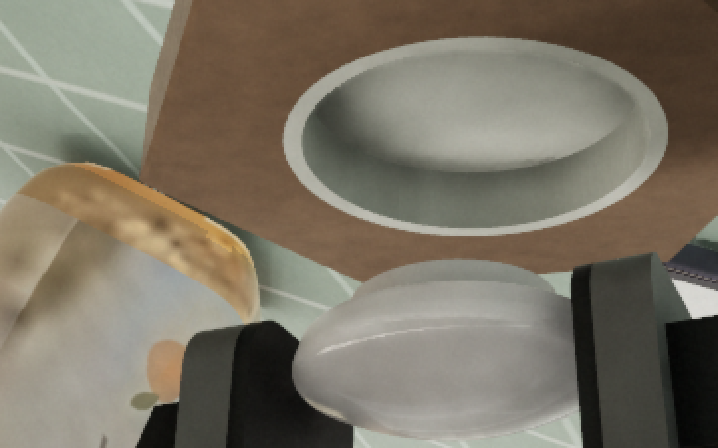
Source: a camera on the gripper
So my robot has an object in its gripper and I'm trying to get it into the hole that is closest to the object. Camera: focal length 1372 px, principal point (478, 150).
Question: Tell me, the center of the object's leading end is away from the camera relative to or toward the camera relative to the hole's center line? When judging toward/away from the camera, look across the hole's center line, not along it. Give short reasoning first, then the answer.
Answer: Leading end at (454, 303), hole at (476, 148)
Gap along the axis ≈ 15.9 mm
Pushed straight in, it lands at (452, 157)
Its miss has a component of 8.5 px away from the camera
Scale that way ≈ 5.17 px/mm
Offset = 8.5 / 5.17 = 1.6 mm
Final answer: Away
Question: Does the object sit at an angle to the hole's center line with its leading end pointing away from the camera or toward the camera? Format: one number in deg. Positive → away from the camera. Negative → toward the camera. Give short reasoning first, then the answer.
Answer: If it were straight, the object would be seen about 66° from end-on
It's seen about 66° from end-on
Its tail end leans 66 - 66 = 0°
Final answer: 0
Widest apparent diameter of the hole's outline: 347 px
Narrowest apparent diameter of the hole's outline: 178 px
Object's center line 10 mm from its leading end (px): (456, 406)
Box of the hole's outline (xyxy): [302, 48, 648, 228]
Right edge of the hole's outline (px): (648, 144)
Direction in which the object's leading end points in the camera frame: [-0.03, -0.86, 0.50]
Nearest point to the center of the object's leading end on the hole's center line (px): (479, 295)
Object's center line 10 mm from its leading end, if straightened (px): (455, 406)
